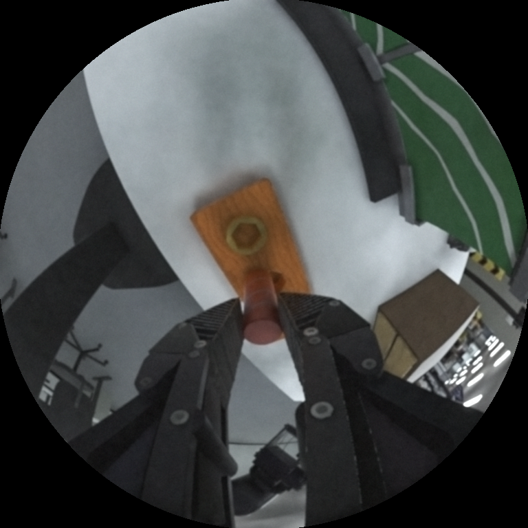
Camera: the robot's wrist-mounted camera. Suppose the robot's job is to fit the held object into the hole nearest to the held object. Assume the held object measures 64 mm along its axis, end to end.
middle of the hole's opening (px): [270, 283]
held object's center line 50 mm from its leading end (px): [261, 318]
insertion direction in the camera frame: [-0.17, -0.49, 0.85]
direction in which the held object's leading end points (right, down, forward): [-0.07, -0.42, 0.90]
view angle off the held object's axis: 30.1°
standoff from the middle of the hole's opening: 2 mm
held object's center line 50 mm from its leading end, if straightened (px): [268, 322]
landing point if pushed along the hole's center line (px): [257, 279]
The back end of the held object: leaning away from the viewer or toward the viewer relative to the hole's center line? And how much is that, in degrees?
toward, 6.3°
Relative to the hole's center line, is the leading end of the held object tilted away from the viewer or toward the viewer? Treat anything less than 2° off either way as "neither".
away
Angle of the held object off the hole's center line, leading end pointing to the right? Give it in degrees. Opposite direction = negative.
4.4
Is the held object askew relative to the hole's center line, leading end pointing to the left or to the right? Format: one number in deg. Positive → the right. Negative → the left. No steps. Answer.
4.4
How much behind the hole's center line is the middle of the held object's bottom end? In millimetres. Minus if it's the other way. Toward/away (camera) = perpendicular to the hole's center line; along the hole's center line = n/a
-9
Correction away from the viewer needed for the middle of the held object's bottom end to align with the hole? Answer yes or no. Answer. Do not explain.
yes
